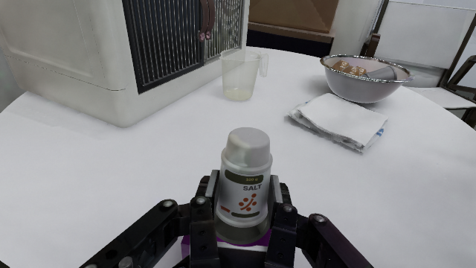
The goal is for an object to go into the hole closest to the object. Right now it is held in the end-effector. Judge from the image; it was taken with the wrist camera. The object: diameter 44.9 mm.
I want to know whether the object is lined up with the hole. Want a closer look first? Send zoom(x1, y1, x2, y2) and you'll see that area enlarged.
zoom(110, 68, 310, 268)
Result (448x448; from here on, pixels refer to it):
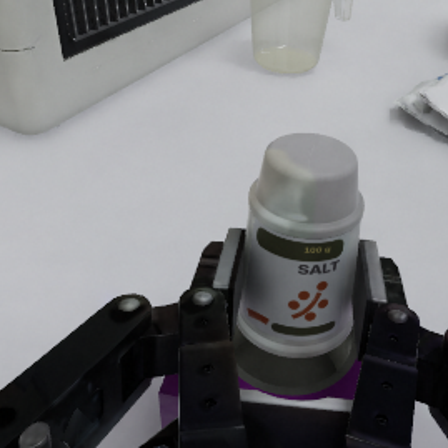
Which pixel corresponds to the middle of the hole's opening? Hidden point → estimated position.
(288, 326)
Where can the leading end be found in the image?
(293, 311)
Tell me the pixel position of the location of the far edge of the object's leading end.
(298, 271)
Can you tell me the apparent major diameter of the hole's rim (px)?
130 px
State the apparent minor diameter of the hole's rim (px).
109 px
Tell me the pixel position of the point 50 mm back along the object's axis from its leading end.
(306, 197)
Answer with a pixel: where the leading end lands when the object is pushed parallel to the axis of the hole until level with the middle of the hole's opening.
(291, 327)
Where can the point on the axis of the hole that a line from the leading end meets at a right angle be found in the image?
(290, 310)
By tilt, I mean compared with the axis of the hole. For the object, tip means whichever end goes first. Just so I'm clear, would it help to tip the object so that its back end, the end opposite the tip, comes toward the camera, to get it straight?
Yes
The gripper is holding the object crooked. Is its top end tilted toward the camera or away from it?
away
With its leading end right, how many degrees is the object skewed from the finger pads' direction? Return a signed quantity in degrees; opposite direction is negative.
-1
